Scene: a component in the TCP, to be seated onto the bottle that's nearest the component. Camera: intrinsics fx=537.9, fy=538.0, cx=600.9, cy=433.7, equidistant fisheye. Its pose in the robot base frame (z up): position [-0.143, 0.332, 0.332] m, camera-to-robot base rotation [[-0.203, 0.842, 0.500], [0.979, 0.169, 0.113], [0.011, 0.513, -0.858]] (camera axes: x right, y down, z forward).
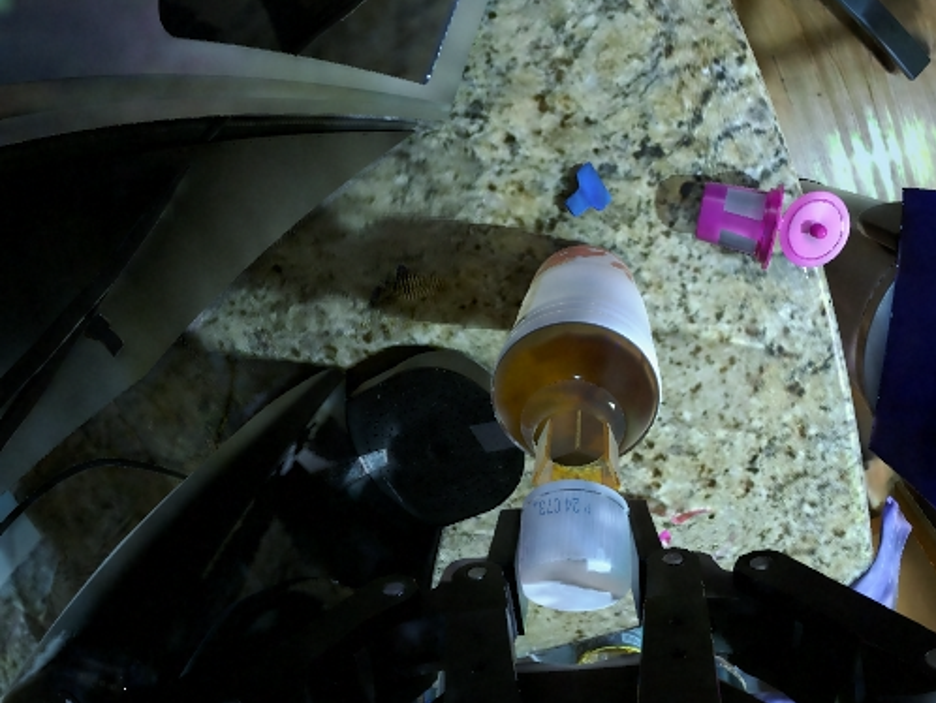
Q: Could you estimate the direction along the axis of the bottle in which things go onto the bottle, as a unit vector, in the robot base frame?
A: [0.00, 0.00, -1.00]

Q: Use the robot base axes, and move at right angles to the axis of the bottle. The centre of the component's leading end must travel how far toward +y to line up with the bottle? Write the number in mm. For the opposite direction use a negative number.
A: -1
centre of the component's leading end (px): (575,512)

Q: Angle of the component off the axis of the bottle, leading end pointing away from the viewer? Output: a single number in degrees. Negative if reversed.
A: -15

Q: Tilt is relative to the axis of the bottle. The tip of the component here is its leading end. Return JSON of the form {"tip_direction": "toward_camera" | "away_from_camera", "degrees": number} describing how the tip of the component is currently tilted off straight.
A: {"tip_direction": "toward_camera", "degrees": 15}
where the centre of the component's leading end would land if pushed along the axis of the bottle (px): (575,497)
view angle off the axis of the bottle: 36 deg
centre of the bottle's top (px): (576,484)
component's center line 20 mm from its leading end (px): (573,574)

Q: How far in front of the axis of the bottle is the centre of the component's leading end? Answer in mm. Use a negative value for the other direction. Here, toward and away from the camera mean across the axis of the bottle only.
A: -5

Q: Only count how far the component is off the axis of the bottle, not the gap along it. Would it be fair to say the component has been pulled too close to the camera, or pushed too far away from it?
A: pushed

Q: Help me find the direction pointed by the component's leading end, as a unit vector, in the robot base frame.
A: [-0.26, -0.05, -0.96]
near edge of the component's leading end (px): (577,478)
